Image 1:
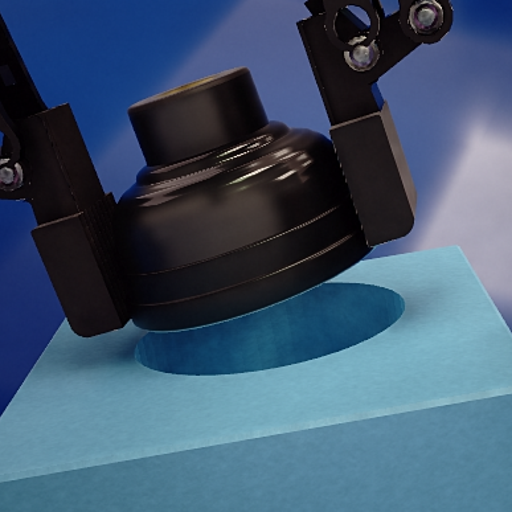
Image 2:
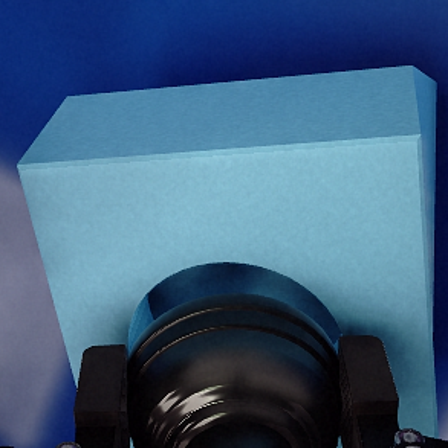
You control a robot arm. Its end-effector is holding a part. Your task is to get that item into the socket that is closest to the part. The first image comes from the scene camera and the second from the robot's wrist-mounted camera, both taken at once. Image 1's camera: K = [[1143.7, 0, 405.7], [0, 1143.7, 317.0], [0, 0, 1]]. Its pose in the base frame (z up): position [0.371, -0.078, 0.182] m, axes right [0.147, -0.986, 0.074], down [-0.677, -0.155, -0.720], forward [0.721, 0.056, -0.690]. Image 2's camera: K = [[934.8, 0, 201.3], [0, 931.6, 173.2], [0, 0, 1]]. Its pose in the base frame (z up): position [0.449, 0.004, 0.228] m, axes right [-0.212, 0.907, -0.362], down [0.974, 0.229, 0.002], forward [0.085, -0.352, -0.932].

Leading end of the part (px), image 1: [260, 277]
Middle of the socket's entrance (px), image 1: [270, 324]
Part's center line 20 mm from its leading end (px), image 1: [214, 157]
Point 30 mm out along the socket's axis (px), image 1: [234, 138]
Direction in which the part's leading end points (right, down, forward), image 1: [0.31, 0.90, 0.29]
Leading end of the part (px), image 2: [231, 381]
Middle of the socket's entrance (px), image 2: [235, 354]
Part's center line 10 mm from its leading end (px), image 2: [234, 416]
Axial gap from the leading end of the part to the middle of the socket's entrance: 7.8 mm
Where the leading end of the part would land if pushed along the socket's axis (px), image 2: [236, 355]
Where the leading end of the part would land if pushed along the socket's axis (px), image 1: [269, 324]
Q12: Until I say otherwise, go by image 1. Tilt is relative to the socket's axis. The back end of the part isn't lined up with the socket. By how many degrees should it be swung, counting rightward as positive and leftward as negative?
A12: +10°
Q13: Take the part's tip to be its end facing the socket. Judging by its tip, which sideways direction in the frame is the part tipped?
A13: Right
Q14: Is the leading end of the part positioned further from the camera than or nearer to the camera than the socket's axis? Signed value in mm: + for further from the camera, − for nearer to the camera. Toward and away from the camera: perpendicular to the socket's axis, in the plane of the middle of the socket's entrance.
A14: 0.2
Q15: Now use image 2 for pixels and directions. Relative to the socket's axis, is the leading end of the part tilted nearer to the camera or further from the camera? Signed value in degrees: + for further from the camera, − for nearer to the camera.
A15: 2
